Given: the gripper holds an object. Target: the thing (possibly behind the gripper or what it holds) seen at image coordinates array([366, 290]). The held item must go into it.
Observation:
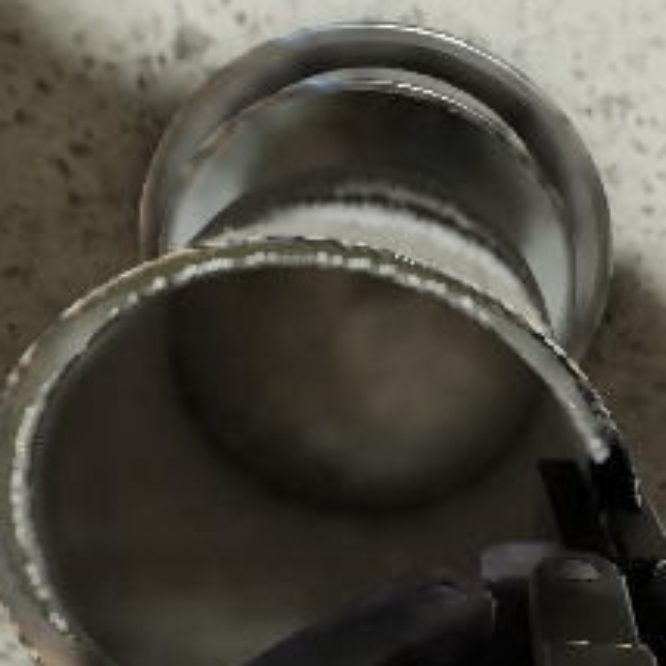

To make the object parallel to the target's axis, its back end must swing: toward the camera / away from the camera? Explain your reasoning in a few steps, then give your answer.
Leading end at [357, 350]
50 mm back along its center line: [331, 458]
If it were straight, that would be at [330, 479]
The difference has a component of 19.9 px toward the camera
At about 4.33 px/mm, that's 19.9 / 4.33 = 4.6 mm
Its back end leans asin(4.6 / 50) = 5° that way, so its leading end points away from the camera
Final answer: away
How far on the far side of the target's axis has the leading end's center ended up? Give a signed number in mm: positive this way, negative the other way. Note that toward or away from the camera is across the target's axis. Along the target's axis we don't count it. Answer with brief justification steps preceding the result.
Leading end at [357, 350], target at [366, 290]
Gap along the axis ≈ 33.4 mm
Pushed straight in, it lands at [370, 289]
Its miss has a component of 1.9 px toward the camera
Scale that way ≈ 3.39 px/mm
Offset = 1.9 / 3.39 = 0.6 mm
Final answer: -0.6
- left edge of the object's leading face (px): [172, 309]
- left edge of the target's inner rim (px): [167, 247]
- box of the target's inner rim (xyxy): [168, 88, 568, 455]
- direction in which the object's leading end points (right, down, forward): [0.04, -0.38, 0.92]
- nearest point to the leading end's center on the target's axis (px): [353, 351]
